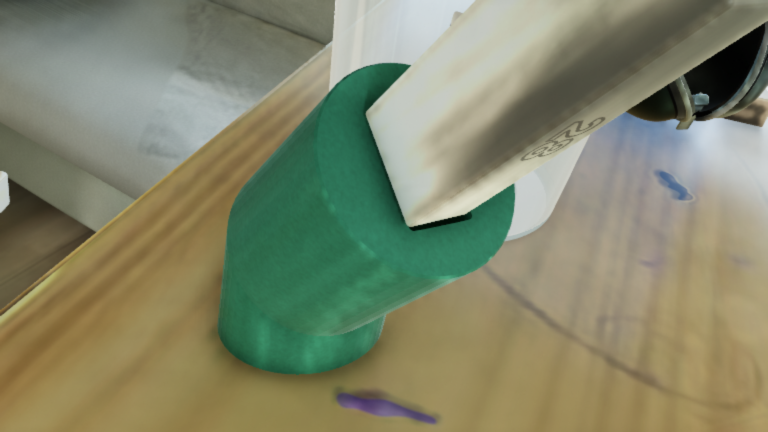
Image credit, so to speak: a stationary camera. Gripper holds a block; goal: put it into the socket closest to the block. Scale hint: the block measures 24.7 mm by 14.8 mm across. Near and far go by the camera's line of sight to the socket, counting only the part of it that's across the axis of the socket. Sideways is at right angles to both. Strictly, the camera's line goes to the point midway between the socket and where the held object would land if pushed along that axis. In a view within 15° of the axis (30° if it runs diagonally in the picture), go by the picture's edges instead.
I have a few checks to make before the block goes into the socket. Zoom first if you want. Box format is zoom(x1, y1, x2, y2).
zoom(310, 0, 740, 430)
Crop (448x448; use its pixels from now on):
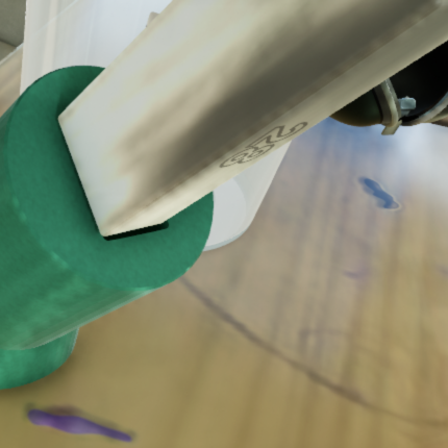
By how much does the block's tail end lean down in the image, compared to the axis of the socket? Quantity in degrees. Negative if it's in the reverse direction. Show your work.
Leading end at [109, 170]
50 mm back along its center line: [286, 27]
If it were straight, that would be at [290, 32]
The difference has a component of 6.3 px up in the image
At about 7.16 px/mm, that's 6.3 / 7.16 = 0.9 mm
Its tail end leans asin(0.9 / 50) = 1° that way, so its leading end points down in the image
=> -1
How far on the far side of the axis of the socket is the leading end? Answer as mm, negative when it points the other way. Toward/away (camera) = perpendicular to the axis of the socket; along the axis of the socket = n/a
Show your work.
Leading end at [109, 170], socket at [116, 172]
Gap along the axis ≈ 1.4 mm
Pushed straight in, it lands at [105, 173]
Its miss has a component of 9.9 px towards the camera
Scale that way ≈ 4.06 px/mm
Offset = 9.9 / 4.06 = 2.4 mm
=> -2.4
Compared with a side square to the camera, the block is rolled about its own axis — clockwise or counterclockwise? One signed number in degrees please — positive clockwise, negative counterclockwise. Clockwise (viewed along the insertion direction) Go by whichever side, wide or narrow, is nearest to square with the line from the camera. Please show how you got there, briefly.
Across its leading end, its midline runs from [87, 112] to [132, 231]
Square to the camera, that would run from [68, 120] to [150, 221]
So it's rolled about 23° clockwise
=> +23
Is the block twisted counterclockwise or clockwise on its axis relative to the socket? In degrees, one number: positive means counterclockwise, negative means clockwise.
+1
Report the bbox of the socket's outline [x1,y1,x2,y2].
[62, 108, 170, 241]
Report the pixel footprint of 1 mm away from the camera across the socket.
4.0
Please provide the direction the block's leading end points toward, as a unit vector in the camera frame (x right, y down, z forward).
[-0.46, 0.35, 0.81]
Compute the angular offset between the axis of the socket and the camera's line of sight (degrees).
40°
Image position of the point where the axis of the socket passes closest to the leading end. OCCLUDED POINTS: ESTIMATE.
[120, 169]
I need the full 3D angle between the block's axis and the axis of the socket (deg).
1°
